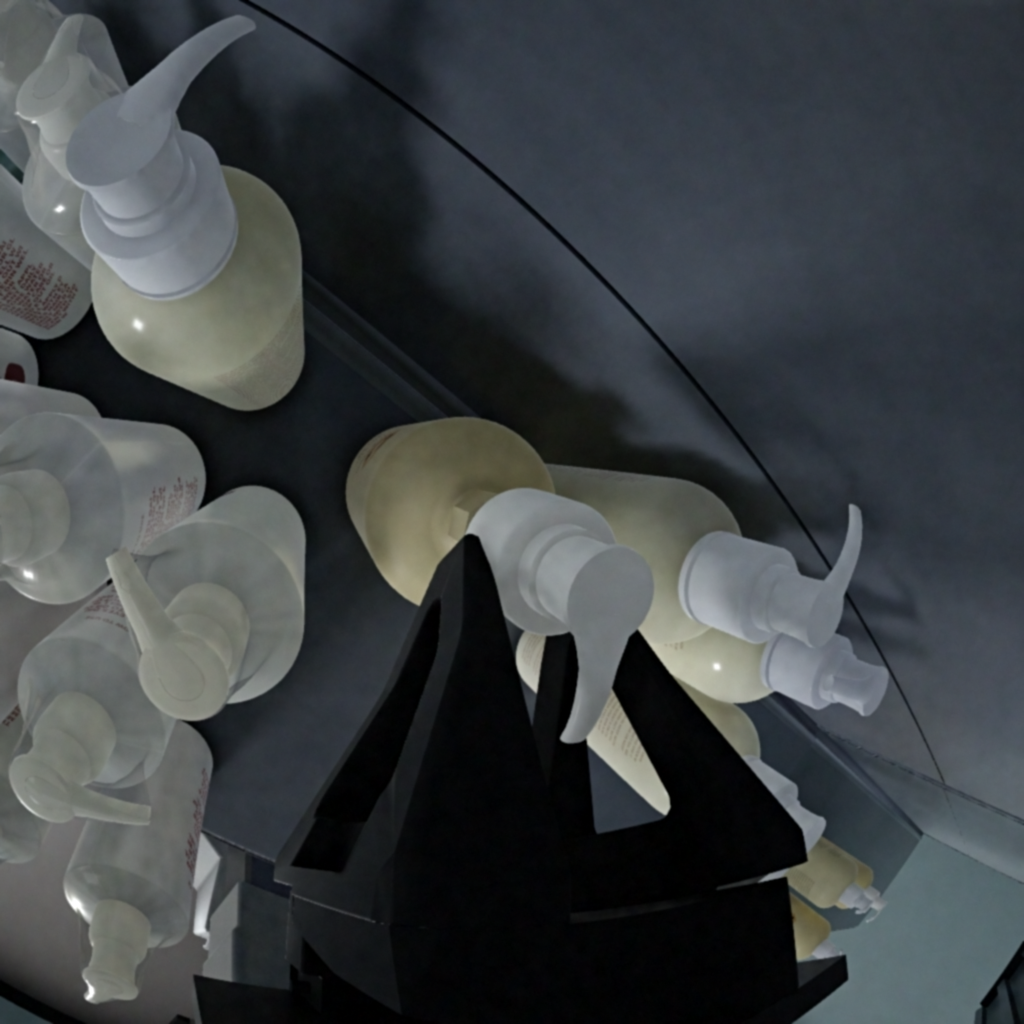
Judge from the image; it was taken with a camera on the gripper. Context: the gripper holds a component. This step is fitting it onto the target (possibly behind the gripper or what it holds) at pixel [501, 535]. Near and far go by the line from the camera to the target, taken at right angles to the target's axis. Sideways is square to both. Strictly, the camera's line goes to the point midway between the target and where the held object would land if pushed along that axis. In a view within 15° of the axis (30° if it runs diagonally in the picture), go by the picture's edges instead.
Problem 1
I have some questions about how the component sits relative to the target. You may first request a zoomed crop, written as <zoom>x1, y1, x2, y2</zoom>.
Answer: <zoom>310, 380, 660, 730</zoom>
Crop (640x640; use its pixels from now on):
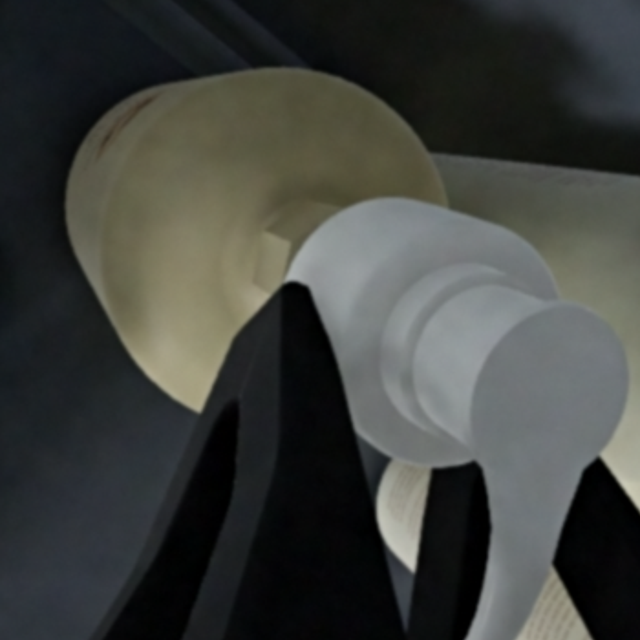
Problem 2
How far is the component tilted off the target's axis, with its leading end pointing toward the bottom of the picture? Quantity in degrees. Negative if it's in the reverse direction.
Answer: -1
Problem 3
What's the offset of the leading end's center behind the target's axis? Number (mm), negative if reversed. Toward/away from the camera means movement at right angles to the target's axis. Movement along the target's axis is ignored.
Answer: -5.7
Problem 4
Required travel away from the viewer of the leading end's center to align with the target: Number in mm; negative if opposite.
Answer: +5.7
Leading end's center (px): (387,310)
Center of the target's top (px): (349,283)
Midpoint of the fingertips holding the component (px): (384,342)
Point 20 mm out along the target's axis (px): (401,308)
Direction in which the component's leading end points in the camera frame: [-0.37, -0.14, 0.92]
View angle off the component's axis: 26°
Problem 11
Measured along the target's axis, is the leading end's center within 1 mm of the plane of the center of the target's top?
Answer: No
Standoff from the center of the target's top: 28.2 mm
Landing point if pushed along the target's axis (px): (316,274)
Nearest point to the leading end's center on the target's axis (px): (426,319)
